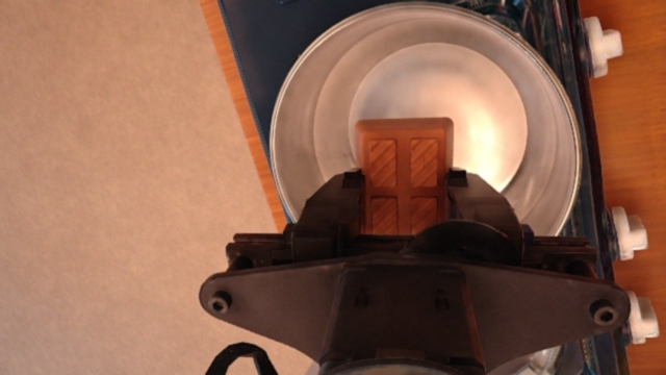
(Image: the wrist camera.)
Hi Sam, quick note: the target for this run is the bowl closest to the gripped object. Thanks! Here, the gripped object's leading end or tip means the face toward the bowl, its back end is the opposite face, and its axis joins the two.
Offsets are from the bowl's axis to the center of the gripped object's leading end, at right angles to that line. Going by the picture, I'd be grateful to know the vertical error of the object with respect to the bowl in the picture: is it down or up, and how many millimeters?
Down, 13.6 mm
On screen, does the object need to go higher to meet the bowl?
Yes
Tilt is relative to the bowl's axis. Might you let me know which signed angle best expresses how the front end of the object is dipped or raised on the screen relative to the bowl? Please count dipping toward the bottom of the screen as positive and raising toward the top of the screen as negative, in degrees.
+3.9°
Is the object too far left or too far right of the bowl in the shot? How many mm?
Right, 0.9 mm
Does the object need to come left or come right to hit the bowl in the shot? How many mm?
Left, 0.9 mm
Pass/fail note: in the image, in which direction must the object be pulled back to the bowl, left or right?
Left
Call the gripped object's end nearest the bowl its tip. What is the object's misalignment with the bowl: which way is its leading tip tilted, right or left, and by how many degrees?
Left, 13.0 degrees
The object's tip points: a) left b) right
a
